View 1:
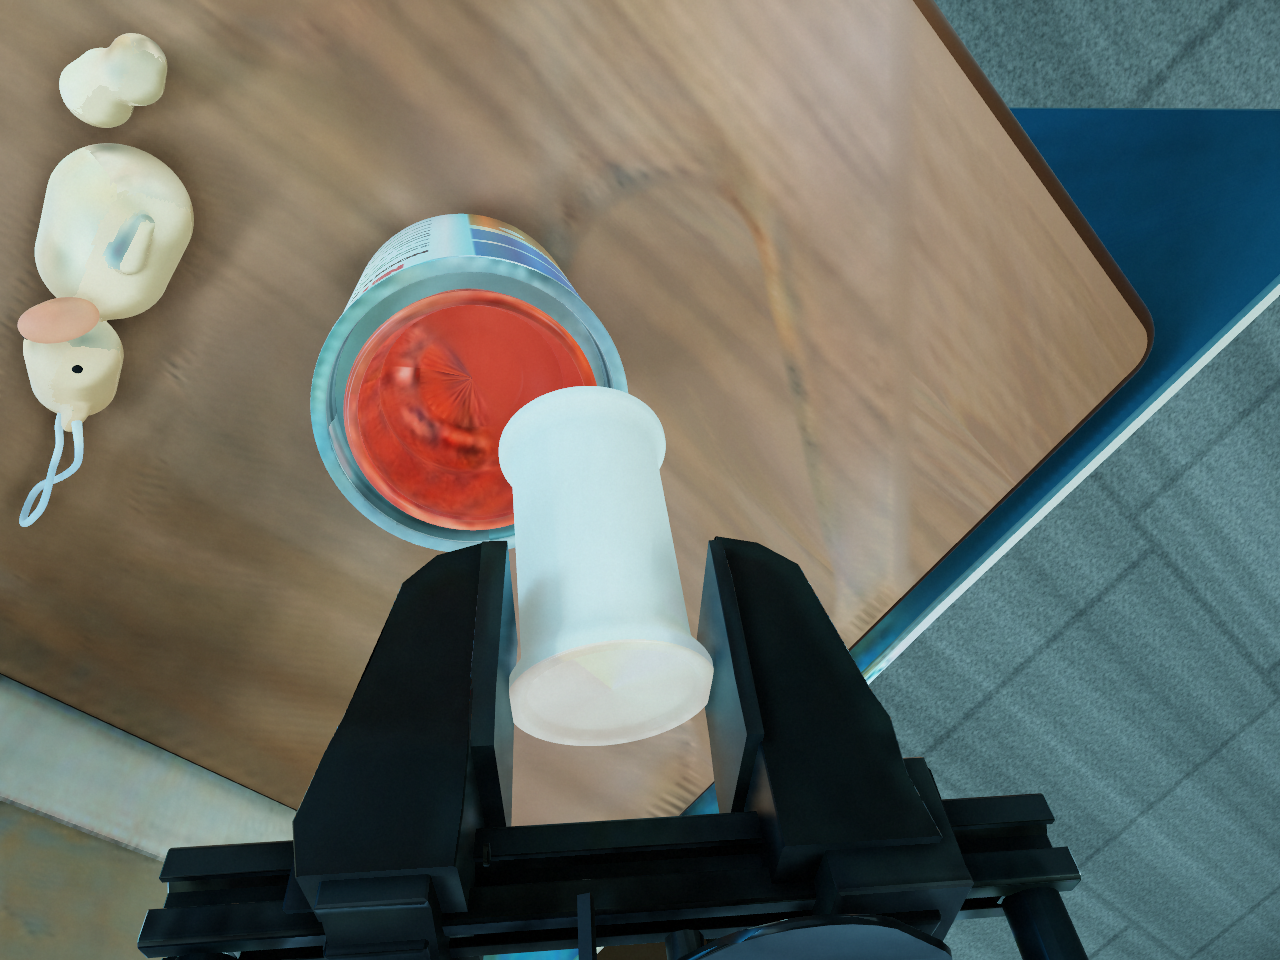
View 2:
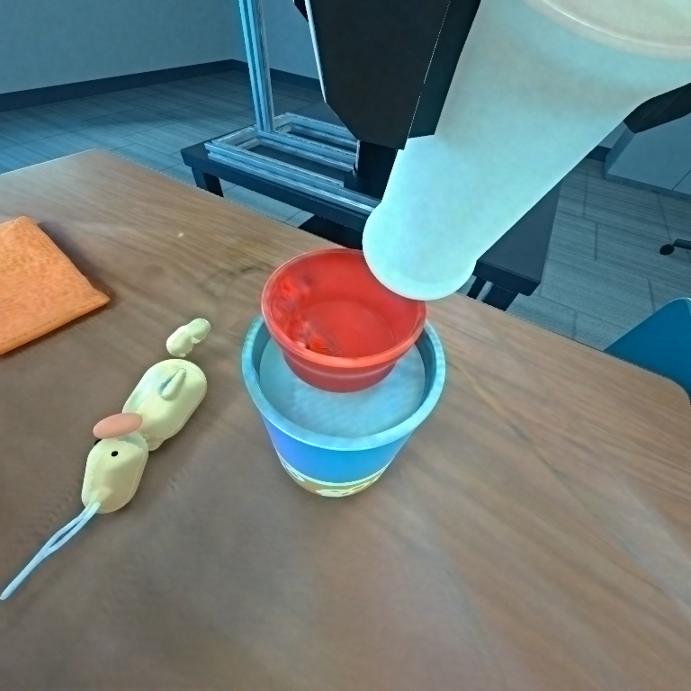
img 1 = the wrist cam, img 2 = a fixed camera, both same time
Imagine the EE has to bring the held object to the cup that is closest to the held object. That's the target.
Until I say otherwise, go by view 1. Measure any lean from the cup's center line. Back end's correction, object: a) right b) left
a
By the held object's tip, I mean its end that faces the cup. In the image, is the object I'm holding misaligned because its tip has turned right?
Yes
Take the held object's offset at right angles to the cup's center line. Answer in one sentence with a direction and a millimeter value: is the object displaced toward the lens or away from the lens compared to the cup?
It is displaced 4 mm away from the lens.
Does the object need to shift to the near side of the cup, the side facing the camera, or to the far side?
near
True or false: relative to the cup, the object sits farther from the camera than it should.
True
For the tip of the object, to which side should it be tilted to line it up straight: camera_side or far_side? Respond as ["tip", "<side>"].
["tip", "far_side"]
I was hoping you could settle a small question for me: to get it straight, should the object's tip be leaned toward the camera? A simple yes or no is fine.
No
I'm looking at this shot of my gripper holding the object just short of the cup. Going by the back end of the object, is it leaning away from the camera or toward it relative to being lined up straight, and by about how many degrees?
Away from the camera, 23°
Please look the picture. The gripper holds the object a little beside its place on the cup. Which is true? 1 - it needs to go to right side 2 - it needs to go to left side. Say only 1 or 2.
2
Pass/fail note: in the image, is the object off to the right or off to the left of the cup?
Off to the right
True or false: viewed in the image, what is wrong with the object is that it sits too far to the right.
True
